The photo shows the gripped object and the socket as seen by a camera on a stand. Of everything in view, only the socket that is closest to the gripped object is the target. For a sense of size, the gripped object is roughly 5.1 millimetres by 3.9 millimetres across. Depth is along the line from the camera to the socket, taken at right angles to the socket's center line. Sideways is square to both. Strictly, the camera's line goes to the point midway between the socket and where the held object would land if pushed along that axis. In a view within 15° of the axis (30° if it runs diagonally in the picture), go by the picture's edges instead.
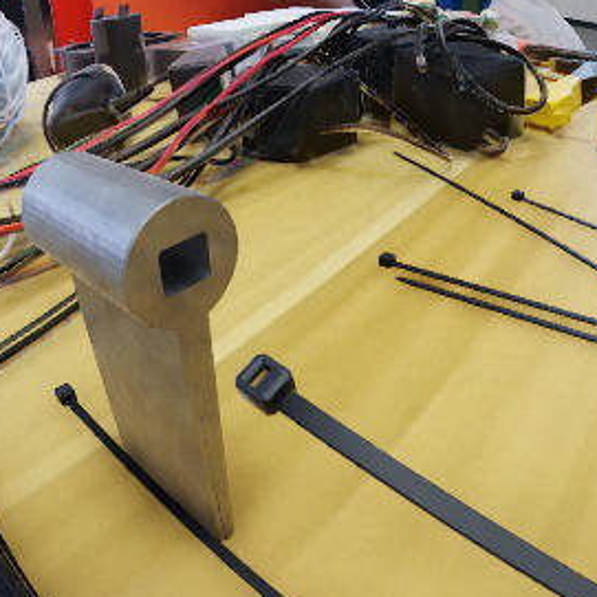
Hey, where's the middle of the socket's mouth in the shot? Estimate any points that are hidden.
(185, 264)
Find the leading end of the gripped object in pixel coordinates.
(249, 372)
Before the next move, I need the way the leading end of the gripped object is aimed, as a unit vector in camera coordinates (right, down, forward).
[-0.70, -0.39, 0.60]
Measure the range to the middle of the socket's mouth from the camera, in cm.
8.2 cm
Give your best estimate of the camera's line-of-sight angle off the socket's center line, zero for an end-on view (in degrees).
43.2°
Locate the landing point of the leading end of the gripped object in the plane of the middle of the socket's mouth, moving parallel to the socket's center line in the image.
(148, 307)
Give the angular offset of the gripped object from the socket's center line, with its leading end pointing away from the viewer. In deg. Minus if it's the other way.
-6.9
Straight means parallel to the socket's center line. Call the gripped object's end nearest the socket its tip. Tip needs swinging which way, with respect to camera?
Away from the camera.
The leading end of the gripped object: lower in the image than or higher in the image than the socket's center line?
Lower
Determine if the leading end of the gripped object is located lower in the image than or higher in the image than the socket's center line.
Lower
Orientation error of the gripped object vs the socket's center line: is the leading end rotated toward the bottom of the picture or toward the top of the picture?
Up
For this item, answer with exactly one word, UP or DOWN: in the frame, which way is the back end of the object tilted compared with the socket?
DOWN
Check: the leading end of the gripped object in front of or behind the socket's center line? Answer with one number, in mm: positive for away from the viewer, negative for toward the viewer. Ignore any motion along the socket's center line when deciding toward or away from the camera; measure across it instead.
-2
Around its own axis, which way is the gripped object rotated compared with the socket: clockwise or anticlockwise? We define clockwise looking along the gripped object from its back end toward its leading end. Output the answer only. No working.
Anticlockwise
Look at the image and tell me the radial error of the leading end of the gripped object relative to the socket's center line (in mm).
8 mm
